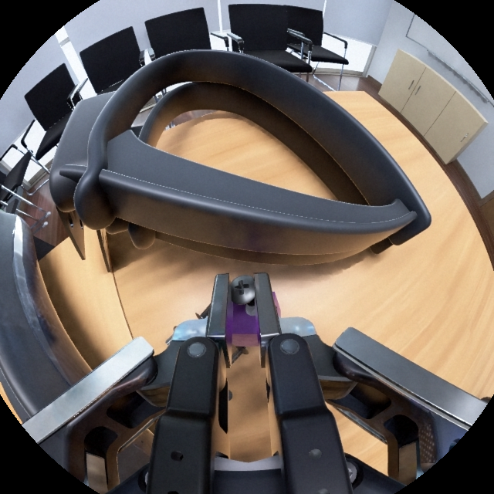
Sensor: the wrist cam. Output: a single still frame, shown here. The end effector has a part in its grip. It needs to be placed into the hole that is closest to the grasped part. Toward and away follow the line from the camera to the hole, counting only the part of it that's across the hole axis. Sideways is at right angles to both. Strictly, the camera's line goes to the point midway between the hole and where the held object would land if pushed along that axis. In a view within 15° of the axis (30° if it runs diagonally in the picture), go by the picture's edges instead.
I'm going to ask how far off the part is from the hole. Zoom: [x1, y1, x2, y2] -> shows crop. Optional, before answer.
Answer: [210, 270, 310, 370]
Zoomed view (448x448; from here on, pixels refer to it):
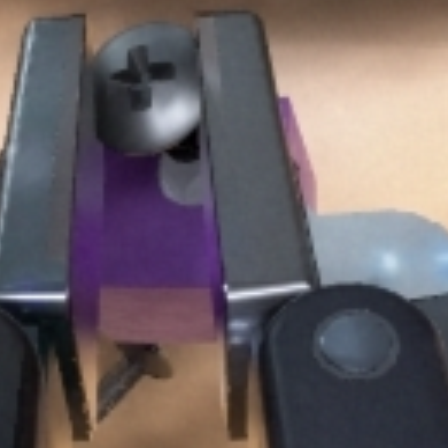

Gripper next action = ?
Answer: Swing the part's back end 4.8° right and 5.2° away from the camera, pivoting on its leading end. Move the part 7 mm away from the camera. Then slide it straight in.

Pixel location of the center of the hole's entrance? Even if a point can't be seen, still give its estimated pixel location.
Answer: [197, 167]

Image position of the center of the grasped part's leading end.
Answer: [191, 142]

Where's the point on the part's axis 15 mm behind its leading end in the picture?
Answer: [150, 90]

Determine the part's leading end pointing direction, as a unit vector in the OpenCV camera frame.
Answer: [0.31, 0.58, 0.75]

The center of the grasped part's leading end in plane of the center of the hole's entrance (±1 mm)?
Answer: no

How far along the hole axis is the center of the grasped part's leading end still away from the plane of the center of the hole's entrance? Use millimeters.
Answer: 18 mm

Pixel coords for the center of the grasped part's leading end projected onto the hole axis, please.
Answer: [161, 103]

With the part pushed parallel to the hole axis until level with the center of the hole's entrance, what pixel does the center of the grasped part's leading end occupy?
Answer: [225, 203]

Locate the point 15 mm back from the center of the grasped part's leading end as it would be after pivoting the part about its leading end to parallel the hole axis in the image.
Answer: [155, 74]
